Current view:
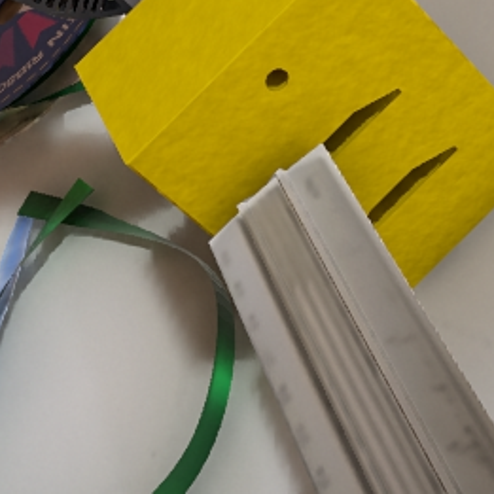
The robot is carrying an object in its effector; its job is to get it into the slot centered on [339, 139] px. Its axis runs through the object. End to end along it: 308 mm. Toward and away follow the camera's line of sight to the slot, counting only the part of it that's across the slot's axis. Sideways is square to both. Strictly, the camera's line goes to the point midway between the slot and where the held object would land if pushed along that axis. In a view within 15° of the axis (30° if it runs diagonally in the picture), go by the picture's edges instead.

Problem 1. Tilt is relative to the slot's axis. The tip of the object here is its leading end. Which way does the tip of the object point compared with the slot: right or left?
Right
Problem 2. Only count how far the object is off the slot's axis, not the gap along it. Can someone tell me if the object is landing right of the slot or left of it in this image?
It's landing left of it.
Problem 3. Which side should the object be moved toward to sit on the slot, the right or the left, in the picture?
right
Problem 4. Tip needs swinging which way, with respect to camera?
Away from the camera.
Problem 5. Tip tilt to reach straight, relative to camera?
2° away from the camera.
